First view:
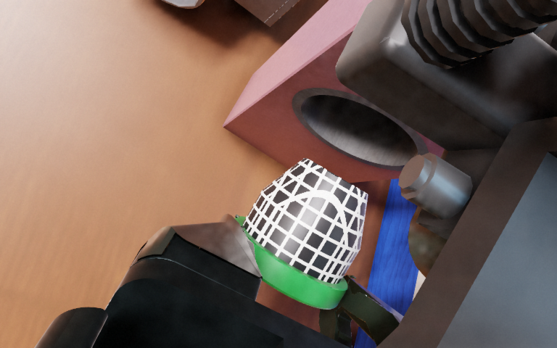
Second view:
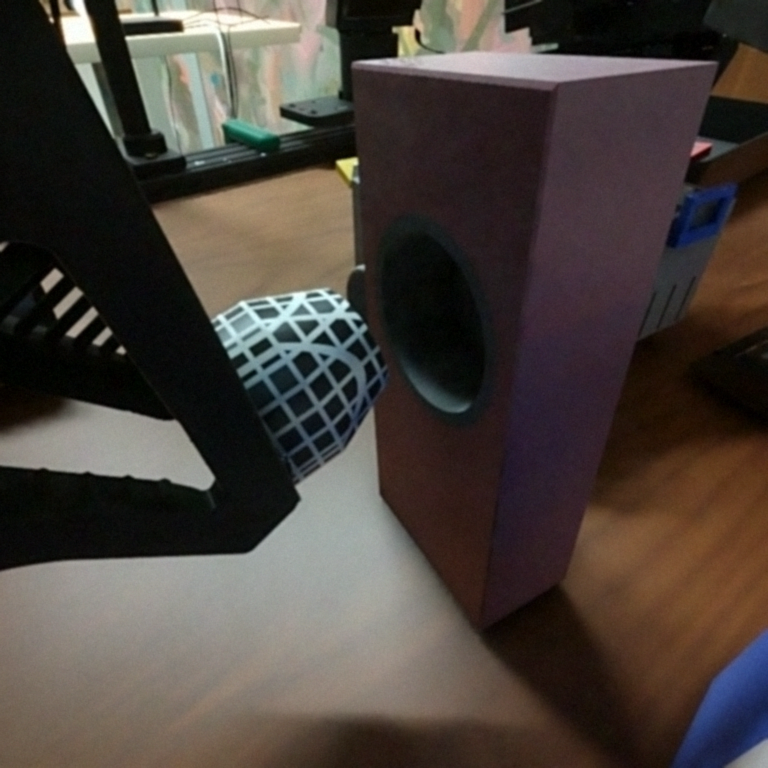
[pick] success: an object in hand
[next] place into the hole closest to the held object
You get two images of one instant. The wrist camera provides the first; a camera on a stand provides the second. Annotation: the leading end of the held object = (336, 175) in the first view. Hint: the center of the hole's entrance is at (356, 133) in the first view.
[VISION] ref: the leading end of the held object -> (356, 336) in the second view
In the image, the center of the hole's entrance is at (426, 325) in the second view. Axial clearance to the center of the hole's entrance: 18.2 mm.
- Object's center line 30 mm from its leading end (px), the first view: (291, 250)
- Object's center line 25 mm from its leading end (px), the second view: (261, 399)
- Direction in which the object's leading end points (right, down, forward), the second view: [0.80, -0.56, 0.22]
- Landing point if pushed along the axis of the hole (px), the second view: (424, 314)
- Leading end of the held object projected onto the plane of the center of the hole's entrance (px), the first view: (358, 131)
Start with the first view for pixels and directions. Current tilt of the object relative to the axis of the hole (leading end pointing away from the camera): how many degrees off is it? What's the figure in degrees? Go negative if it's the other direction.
-17
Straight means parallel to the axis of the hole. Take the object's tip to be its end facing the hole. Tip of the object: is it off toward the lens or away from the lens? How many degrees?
Toward the lens, 17°
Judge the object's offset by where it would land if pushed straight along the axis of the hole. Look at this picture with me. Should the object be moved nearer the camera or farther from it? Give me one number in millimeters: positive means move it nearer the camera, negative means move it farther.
-2.5 mm
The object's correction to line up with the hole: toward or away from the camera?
Away
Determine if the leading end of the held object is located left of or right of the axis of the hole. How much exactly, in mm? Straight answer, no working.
Right, 0.3 mm
